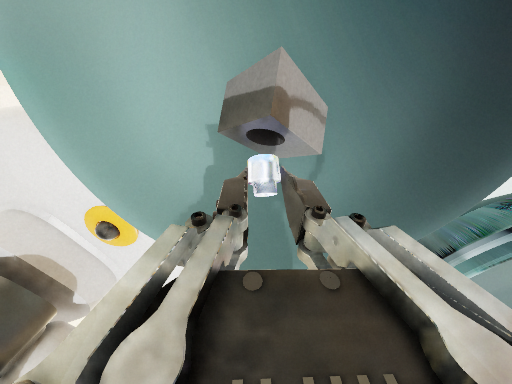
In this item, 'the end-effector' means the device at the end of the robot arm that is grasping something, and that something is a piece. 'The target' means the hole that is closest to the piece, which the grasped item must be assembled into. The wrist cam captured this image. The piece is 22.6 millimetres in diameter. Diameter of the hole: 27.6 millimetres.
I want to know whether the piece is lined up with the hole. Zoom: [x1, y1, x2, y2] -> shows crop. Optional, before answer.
[190, 100, 310, 220]
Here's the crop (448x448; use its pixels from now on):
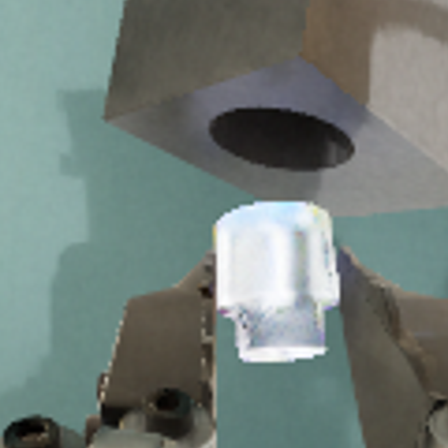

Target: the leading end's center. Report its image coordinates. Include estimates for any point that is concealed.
(271, 219)

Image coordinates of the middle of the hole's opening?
(281, 142)

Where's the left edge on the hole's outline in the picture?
(208, 130)

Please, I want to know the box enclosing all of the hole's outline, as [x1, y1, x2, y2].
[209, 107, 354, 170]

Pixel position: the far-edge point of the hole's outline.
(276, 168)

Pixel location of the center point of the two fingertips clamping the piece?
(274, 258)

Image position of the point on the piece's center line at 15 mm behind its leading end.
(277, 295)

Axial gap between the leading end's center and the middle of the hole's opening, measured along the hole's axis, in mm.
14.2 mm

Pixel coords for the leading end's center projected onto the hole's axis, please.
(269, 214)

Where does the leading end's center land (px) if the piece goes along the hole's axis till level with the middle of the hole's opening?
(283, 149)

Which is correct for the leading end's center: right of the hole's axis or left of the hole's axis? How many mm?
0.6 mm right

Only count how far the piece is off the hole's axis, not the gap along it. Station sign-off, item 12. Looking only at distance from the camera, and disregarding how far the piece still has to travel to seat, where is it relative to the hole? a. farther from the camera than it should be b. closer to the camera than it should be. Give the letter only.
a

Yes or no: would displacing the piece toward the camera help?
Yes

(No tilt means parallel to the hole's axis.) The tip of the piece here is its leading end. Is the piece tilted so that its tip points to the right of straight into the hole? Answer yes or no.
no

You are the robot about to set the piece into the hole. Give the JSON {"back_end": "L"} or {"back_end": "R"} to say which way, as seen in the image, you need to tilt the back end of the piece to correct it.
{"back_end": "L"}

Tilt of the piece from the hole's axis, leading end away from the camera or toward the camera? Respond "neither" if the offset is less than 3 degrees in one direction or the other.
Away
